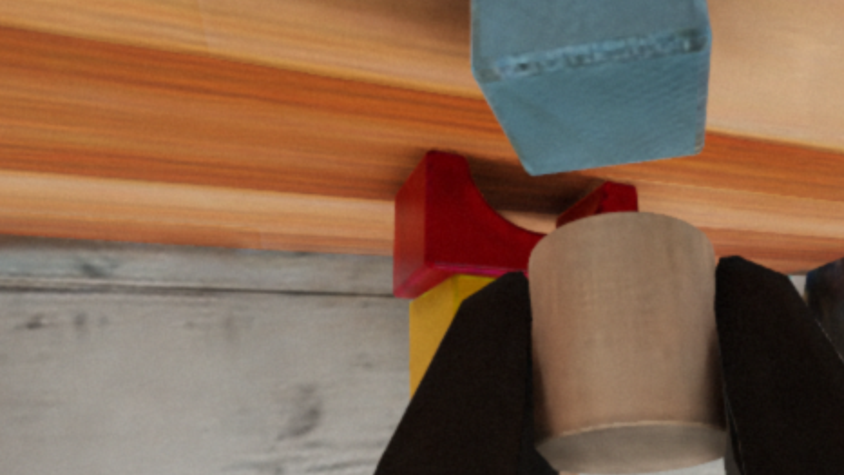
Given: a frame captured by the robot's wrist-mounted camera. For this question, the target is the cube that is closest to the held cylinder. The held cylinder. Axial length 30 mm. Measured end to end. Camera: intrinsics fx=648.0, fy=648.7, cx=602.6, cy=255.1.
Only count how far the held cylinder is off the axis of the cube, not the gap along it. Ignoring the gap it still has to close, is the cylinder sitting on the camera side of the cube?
No
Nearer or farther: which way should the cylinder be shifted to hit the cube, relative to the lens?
Nearer
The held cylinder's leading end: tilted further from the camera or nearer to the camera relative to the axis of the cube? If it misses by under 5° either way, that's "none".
Further
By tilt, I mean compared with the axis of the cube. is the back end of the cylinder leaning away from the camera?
no
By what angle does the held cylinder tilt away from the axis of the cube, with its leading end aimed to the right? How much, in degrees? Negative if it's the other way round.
+1.0
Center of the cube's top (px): [603, 122]
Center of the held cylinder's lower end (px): [621, 260]
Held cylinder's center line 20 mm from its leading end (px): [629, 382]
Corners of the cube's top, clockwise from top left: [465, 76], [713, 40], [707, 157], [527, 180]
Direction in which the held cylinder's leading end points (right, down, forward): [-0.05, -0.87, 0.49]
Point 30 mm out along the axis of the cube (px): [622, 338]
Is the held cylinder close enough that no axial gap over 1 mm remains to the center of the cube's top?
No
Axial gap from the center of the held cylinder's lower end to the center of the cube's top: 14.2 mm
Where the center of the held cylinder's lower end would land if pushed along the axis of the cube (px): [613, 177]
